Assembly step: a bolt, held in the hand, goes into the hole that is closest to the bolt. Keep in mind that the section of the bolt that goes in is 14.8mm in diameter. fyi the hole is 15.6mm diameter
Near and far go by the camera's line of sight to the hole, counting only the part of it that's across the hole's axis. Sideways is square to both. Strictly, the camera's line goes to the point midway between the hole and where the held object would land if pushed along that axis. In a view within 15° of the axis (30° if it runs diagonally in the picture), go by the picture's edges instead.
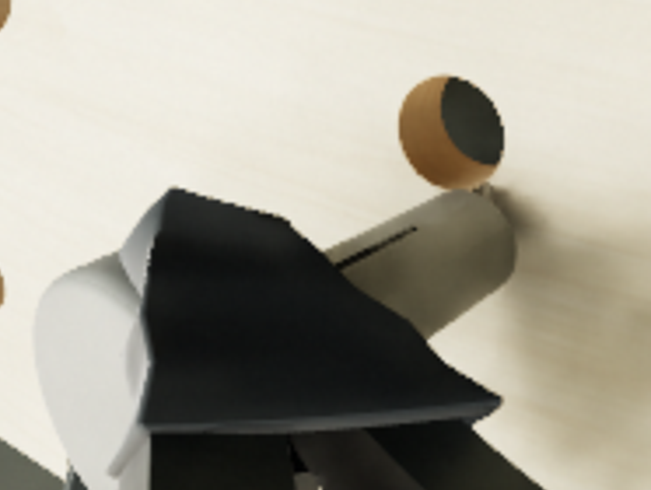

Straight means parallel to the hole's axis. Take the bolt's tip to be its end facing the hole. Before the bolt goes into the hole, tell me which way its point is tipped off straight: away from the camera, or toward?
Toward

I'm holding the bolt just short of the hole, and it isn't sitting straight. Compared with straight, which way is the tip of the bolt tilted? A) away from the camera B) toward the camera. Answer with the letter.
B

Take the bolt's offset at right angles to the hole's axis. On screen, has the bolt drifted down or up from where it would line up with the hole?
Down

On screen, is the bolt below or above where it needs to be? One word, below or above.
below
